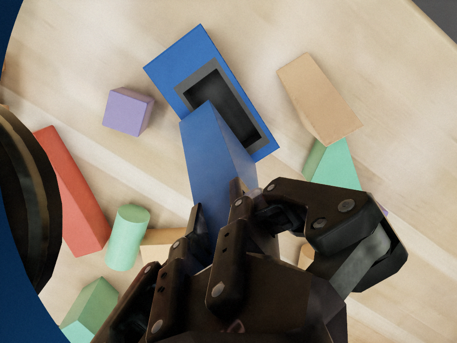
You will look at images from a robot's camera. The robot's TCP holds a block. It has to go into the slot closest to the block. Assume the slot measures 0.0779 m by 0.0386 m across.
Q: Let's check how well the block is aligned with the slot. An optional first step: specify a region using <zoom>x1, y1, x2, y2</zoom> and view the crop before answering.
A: <zoom>70, 0, 350, 280</zoom>
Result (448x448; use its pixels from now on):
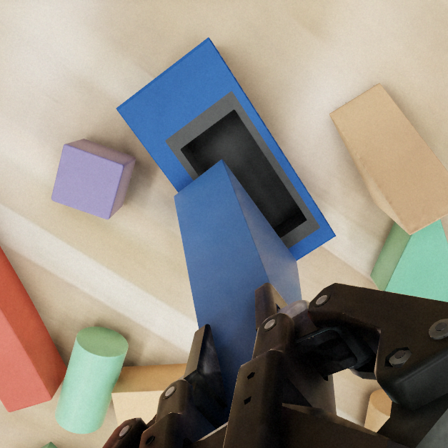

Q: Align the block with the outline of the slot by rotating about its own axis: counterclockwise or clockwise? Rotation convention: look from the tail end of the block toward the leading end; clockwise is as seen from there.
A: clockwise

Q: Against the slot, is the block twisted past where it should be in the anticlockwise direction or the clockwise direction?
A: anticlockwise

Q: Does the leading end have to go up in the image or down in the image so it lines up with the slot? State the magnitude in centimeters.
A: up, 2.5 cm

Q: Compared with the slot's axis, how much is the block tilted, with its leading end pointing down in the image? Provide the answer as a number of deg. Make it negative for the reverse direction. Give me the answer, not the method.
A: 2

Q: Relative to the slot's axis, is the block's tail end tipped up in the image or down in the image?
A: up

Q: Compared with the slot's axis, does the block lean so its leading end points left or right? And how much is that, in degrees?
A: right, 3°

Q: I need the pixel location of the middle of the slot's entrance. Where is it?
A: (245, 185)

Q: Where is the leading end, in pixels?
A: (236, 229)

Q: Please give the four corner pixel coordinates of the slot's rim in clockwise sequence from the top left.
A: (179, 148), (234, 109), (307, 220), (255, 254)

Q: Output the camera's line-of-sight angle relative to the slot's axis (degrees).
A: 11°

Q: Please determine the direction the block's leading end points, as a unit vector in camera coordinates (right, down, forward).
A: [0.03, -0.32, 0.95]

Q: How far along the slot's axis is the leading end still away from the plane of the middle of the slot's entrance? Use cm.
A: Hard to tell when looking along the axis: roughly 0 to 1.1 cm. A side view would settle it.

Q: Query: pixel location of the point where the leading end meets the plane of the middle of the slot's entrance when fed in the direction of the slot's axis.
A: (236, 226)
